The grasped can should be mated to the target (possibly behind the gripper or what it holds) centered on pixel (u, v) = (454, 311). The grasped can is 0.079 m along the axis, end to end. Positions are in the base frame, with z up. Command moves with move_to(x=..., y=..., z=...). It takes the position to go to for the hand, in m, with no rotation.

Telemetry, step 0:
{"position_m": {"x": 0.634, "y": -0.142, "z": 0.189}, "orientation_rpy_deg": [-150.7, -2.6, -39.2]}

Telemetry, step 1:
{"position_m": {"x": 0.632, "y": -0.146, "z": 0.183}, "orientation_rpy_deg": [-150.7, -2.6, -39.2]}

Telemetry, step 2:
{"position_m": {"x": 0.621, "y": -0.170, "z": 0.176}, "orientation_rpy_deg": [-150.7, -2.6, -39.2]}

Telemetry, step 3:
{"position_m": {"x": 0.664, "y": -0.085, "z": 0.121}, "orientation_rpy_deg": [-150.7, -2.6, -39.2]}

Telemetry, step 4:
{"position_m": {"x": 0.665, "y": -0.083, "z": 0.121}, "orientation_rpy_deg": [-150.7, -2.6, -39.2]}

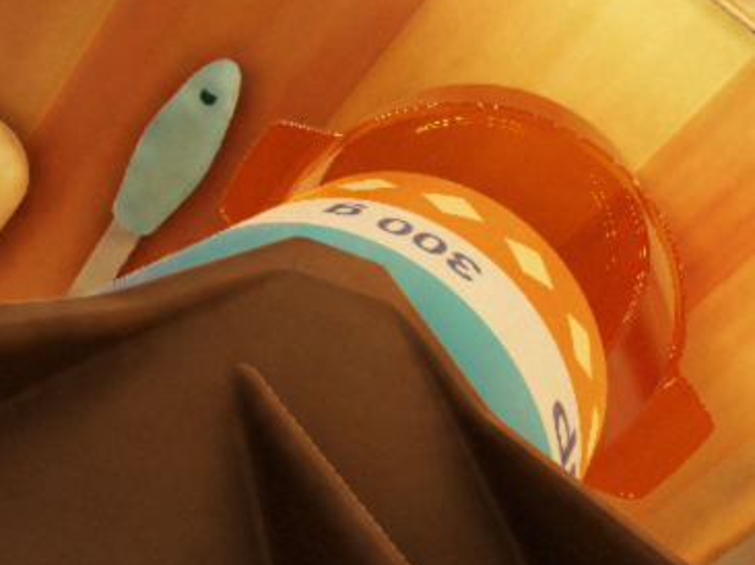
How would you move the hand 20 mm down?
move_to(x=0.665, y=-0.083, z=0.101)
